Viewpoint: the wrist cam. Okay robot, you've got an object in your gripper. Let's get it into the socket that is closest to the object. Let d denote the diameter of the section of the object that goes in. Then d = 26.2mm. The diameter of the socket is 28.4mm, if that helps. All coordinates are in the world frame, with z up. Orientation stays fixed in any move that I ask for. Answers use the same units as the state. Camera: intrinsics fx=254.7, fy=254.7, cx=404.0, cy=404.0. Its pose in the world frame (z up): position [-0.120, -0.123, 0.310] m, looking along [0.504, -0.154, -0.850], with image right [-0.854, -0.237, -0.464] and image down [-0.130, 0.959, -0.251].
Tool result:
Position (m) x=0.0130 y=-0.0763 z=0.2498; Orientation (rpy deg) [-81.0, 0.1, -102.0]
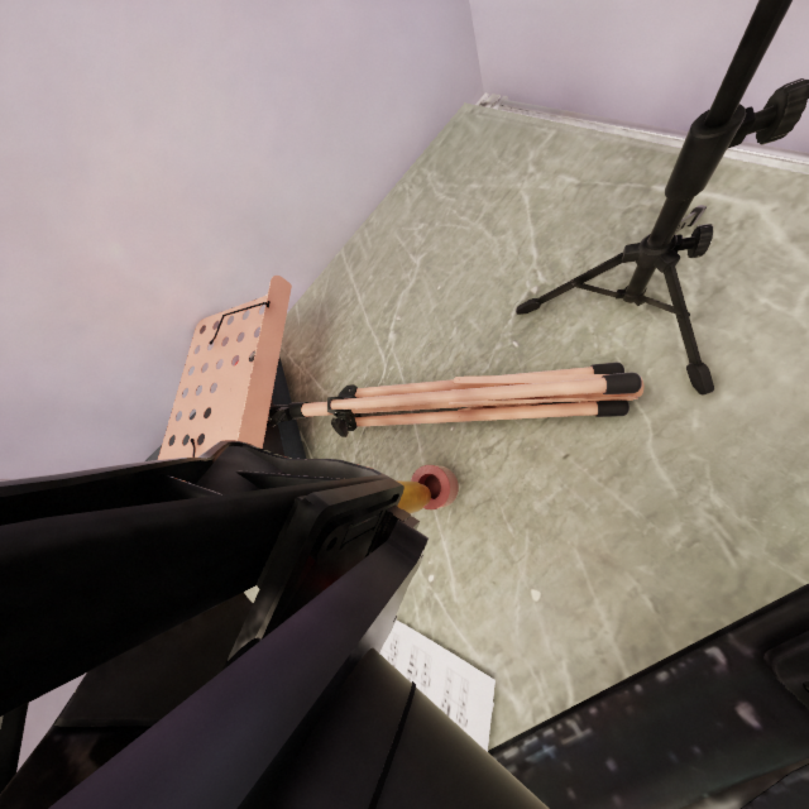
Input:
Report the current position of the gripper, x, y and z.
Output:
x=0.0130 y=-0.0763 z=0.2498
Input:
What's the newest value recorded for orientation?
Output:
[-81.0, 0.1, -102.0]
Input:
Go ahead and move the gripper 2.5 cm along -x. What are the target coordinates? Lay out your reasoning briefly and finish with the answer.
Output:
Now at x=0.0130 y=-0.0763 z=0.2498
Move by x=-0.0250 y=0.0000 z=0.0000
x: 0.0130 - 0.0250 = -0.0120
y: -0.0763 + 0.0000 = -0.0763
z: 0.2498 + 0.0000 = 0.2498
Answer: x=-0.0120 y=-0.0763 z=0.2498
